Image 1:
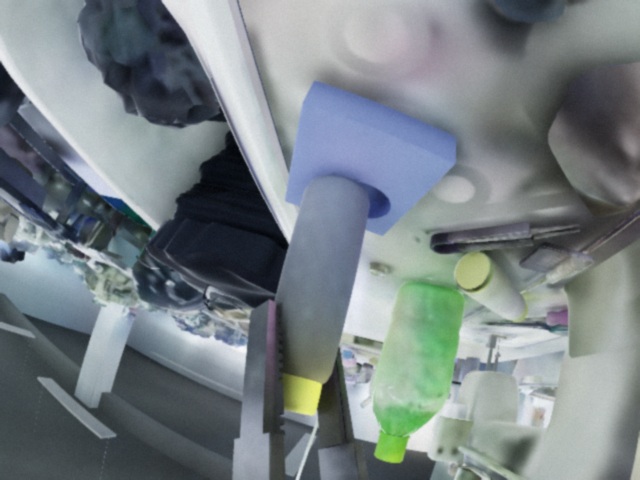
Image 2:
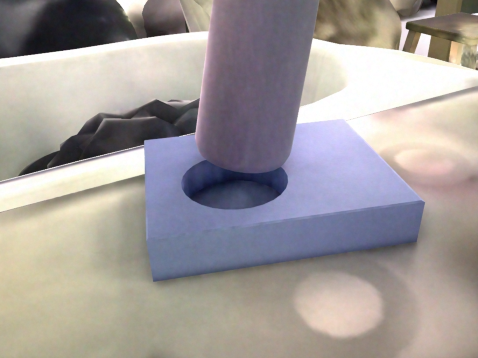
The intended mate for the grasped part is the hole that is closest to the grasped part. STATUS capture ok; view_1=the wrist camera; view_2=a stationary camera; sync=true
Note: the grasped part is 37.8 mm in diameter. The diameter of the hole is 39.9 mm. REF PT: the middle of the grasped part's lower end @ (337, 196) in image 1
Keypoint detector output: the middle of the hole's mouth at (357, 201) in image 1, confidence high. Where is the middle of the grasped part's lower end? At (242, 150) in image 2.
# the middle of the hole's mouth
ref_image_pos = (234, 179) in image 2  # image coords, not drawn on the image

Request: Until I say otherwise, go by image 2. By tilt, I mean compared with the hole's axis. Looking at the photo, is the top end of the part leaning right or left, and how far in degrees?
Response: Right, 10°
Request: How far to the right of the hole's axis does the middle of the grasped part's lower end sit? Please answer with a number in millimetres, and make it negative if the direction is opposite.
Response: 3
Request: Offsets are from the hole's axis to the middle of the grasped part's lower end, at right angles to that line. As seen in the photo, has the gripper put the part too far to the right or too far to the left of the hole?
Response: It has put it too far to the right.
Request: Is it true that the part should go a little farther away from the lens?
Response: No
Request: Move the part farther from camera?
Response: No
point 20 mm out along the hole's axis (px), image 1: (349, 230)
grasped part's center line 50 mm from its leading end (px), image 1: (318, 273)
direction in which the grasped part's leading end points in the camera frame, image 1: [0.21, -0.83, 0.52]
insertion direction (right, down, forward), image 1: [0.28, -0.88, 0.38]
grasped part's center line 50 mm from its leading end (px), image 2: (262, 21)
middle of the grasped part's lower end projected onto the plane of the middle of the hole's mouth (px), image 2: (242, 161)
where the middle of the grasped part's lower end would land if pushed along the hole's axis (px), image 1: (339, 189)
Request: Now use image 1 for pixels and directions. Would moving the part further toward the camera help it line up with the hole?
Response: No
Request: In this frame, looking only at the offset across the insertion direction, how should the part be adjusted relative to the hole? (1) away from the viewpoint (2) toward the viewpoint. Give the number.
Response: 1
